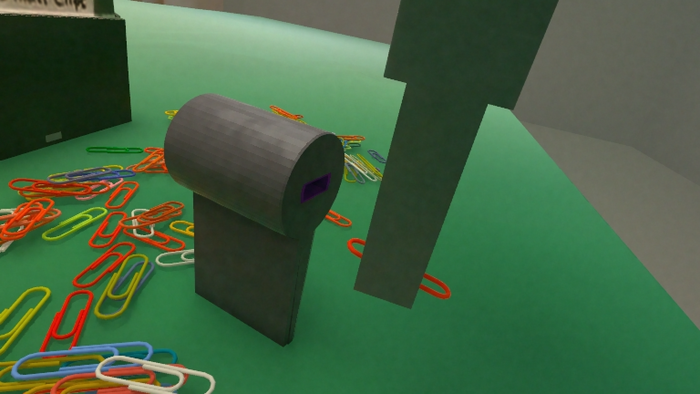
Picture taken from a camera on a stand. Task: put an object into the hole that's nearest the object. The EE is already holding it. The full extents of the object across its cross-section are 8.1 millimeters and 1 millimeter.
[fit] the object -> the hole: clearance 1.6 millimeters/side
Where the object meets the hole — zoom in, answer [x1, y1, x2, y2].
[250, 130, 490, 370]
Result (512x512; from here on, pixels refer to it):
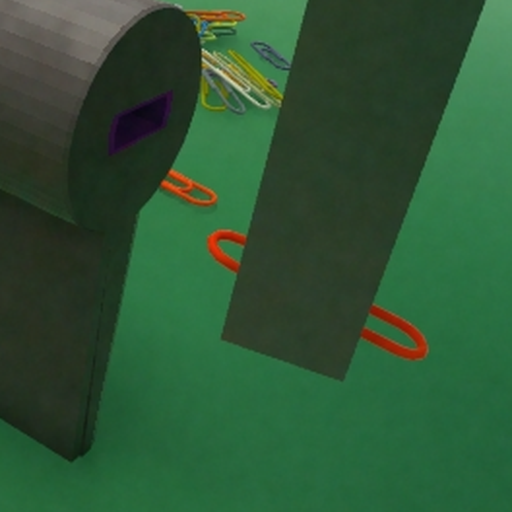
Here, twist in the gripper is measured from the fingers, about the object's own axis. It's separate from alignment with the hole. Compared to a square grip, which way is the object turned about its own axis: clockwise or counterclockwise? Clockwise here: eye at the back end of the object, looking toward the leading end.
clockwise
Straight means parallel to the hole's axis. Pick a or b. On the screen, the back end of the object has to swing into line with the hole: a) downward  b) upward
b
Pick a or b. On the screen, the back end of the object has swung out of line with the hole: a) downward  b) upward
a
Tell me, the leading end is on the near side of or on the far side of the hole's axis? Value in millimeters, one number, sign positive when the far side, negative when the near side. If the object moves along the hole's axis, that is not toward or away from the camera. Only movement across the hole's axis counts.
-0.1
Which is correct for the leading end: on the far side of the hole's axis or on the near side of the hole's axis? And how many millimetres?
0.1 mm to the near side
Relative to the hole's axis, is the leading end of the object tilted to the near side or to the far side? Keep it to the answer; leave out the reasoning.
near side
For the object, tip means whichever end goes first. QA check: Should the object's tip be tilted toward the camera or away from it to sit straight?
The tip should be tilted 18.7° away from the camera.
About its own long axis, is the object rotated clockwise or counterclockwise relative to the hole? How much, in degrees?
6.4° clockwise
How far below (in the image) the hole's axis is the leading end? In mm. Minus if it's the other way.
9.3
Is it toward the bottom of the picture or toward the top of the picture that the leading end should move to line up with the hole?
up
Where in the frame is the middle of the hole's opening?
(141,121)
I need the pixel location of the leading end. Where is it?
(207,237)
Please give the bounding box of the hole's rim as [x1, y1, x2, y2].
[112, 94, 168, 151]
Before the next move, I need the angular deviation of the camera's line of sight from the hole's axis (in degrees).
63.1
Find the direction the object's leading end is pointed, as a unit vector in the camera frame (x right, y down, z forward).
[-0.89, -0.44, 0.06]
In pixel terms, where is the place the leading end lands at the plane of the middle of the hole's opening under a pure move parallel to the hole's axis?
(110,192)
